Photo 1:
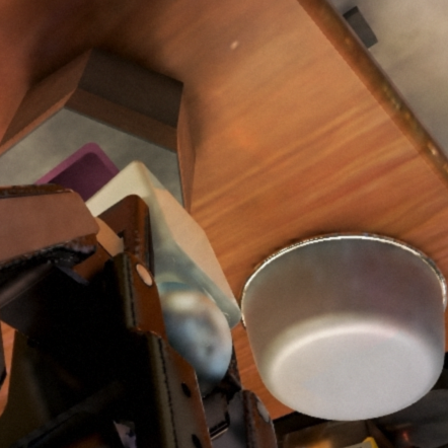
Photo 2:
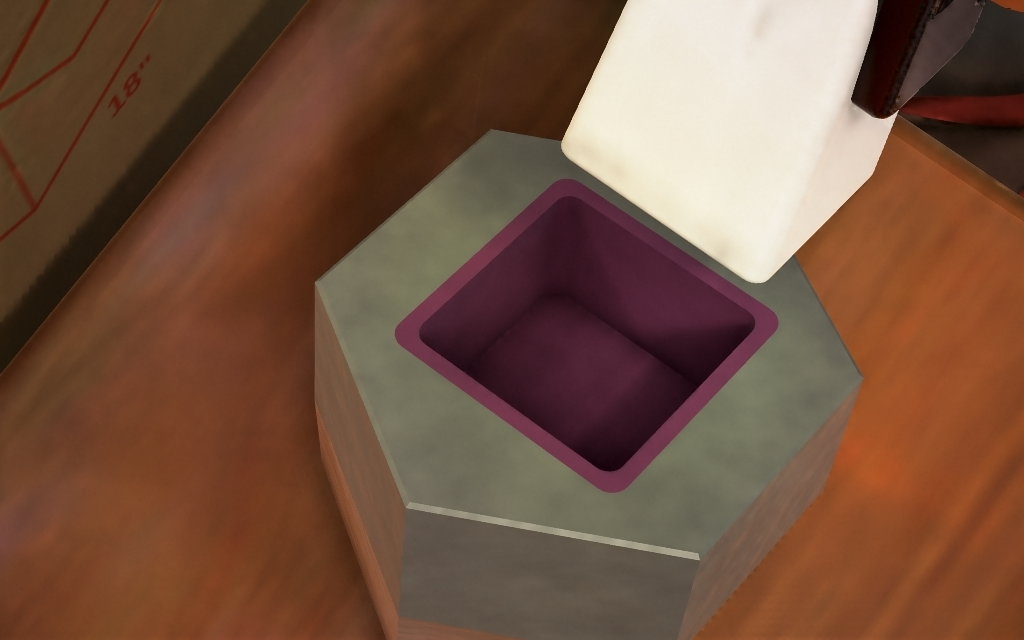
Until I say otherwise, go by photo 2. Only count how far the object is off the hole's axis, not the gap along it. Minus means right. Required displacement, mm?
13.5 mm

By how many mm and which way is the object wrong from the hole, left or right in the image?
13.5 mm right

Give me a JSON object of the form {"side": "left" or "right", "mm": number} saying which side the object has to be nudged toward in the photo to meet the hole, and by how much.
{"side": "left", "mm": 13.5}

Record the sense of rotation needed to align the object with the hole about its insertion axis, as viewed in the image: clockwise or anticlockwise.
clockwise

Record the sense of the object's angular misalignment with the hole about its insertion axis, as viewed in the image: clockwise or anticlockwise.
anticlockwise

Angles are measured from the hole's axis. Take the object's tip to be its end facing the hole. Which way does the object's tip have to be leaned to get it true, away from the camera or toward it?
Away

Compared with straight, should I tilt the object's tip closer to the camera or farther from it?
Farther from the camera.

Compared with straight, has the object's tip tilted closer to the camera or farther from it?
Closer to the camera.

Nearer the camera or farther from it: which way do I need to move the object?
Nearer the camera.

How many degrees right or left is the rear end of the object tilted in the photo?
8° right.
